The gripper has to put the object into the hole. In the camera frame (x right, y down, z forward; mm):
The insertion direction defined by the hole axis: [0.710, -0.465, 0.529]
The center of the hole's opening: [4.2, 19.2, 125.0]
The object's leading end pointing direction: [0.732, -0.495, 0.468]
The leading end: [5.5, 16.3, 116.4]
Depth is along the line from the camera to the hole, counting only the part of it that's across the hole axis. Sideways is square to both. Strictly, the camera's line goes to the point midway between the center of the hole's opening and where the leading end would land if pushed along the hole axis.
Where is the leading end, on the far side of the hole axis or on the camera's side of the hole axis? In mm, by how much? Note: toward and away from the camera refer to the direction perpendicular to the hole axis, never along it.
Camera's side, 8.9 mm
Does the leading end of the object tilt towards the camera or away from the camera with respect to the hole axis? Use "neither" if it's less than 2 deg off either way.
Towards
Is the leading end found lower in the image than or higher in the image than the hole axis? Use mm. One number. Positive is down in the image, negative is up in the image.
-0.2
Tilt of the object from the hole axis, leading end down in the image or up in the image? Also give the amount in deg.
0 deg
